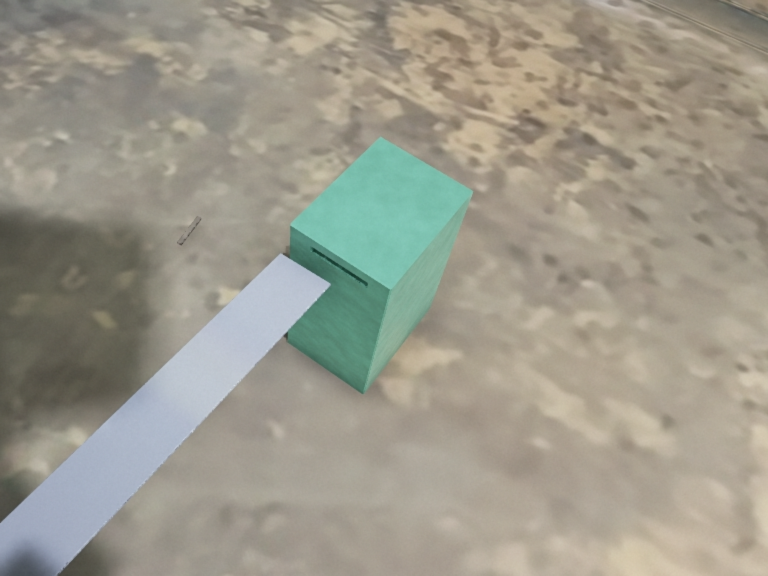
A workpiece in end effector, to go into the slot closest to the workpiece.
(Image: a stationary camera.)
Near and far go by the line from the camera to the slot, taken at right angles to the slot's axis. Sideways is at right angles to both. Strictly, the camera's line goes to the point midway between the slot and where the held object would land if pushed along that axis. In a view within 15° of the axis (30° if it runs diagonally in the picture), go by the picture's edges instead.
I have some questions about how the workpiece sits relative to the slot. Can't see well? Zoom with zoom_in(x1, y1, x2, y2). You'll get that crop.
zoom_in(120, 170, 450, 500)
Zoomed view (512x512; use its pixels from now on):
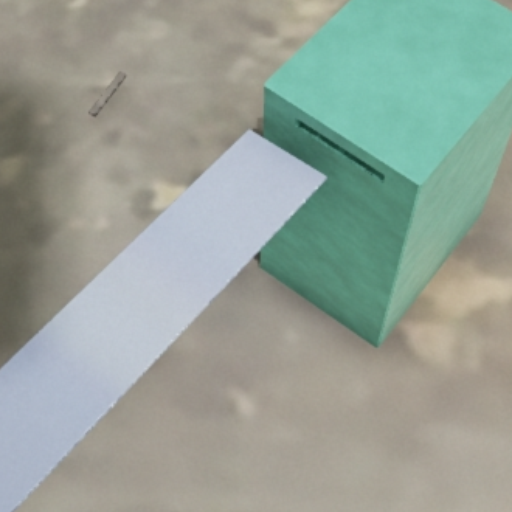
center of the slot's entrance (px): (338, 150)
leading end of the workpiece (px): (287, 153)
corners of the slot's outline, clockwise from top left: (295, 117), (384, 175), (383, 183), (294, 126)
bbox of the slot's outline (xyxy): [294, 117, 384, 183]
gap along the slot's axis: 4.4 mm
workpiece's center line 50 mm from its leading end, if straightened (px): (111, 336)
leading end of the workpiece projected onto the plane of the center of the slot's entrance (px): (300, 139)

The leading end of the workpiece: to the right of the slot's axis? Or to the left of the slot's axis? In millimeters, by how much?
left, 7.0 mm

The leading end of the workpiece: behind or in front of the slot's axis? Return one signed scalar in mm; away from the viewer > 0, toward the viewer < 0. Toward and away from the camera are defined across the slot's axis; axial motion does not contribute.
7.5

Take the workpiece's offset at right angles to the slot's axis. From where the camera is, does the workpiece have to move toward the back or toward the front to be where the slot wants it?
front

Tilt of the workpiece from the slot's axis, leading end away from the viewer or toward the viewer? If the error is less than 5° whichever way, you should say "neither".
neither

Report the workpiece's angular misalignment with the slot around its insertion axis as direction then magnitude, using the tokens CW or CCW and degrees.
CCW 5

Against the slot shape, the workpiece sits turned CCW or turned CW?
CCW
